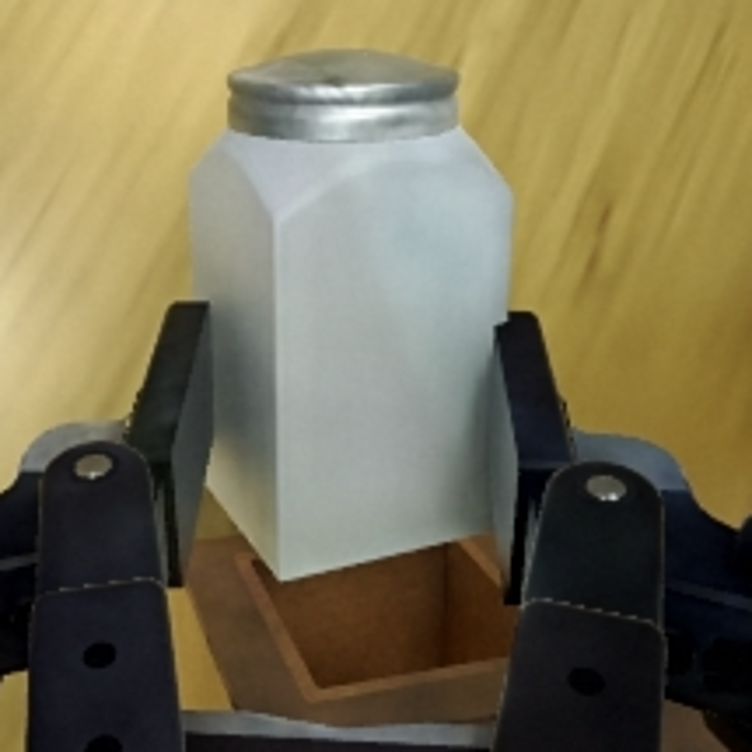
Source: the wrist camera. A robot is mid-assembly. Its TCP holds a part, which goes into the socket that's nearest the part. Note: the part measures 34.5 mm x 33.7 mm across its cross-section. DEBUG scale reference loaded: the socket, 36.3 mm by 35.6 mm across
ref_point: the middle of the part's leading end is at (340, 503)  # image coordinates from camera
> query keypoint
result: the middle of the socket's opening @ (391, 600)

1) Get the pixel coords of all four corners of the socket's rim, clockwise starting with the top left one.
(249, 559), (449, 531), (555, 648), (317, 689)

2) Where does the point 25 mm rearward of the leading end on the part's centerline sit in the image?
(341, 349)

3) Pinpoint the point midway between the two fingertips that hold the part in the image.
(349, 362)

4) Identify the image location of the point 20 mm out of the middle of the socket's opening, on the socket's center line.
(396, 483)

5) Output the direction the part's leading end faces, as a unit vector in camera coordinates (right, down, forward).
[0.02, 0.96, 0.29]

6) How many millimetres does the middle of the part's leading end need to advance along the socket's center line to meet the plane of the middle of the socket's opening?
16 mm

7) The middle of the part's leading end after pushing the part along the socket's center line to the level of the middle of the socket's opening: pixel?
(337, 598)

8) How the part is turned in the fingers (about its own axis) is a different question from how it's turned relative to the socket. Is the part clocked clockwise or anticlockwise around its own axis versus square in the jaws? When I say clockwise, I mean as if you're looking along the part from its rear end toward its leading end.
anticlockwise

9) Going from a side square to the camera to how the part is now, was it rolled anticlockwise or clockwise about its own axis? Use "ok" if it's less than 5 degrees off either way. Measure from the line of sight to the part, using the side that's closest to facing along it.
anticlockwise

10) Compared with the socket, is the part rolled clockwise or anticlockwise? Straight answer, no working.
anticlockwise
